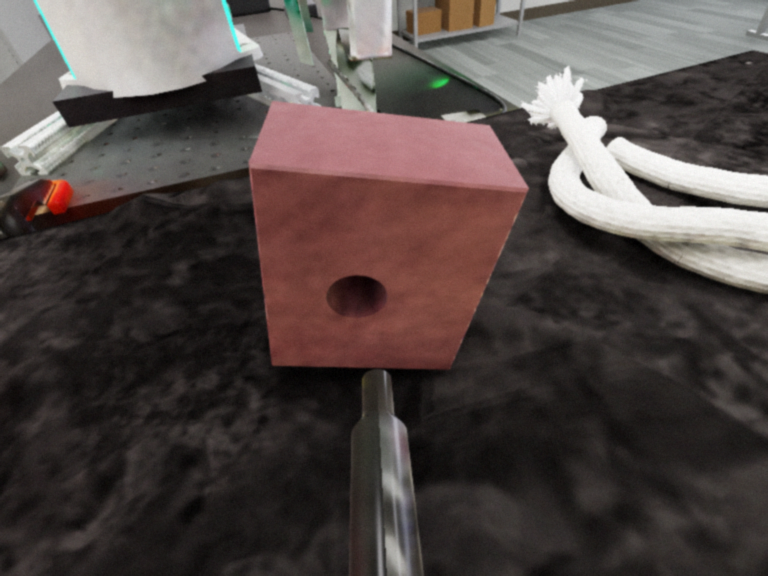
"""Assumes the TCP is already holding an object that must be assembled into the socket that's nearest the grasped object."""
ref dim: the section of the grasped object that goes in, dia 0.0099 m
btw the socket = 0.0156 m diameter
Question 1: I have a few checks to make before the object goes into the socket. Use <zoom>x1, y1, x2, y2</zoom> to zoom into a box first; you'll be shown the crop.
<zoom>200, 180, 540, 520</zoom>
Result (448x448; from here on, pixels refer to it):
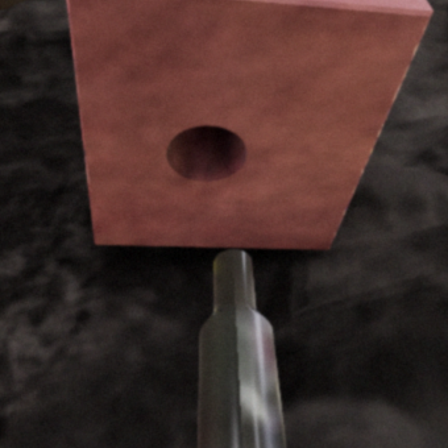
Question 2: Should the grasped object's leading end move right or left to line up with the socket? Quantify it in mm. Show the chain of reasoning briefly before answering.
Leading end at (232, 262), socket at (206, 155)
Gap along the axis ≈ 25.5 mm
Pushed straight in, it lands at (226, 148)
Its miss has a component of 19.6 px right
Scale that way ≈ 5.17 px/mm
Offset = 19.6 / 5.17 = 3.8 mm
Final answer: 3.8 mm left
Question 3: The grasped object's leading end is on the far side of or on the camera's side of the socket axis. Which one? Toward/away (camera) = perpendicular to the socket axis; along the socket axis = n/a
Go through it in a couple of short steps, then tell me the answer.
Leading end at (232, 262), socket at (206, 155)
Gap along the axis ≈ 25.5 mm
Pushed straight in, it lands at (226, 148)
Its miss has a component of 6.3 px towards the camera
Scale that way ≈ 3.61 px/mm
Offset = 6.3 / 3.61 = 1.7 mm
Final answer: Camera's side
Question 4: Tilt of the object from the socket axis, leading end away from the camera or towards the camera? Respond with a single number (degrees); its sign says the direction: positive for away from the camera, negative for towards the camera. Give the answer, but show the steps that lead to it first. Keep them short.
If it were straight, the object would be seen about 58° from end-on
It's seen about 47° from end-on
Its rear end leans 58 - 47 = 11° towards the camera, so its leading end points away from the camera
Final answer: +11
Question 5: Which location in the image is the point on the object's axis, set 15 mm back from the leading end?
(236, 347)
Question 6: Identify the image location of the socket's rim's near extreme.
(205, 125)
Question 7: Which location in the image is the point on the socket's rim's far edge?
(208, 181)
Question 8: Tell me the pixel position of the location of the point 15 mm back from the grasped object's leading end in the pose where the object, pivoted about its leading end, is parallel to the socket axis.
(238, 357)
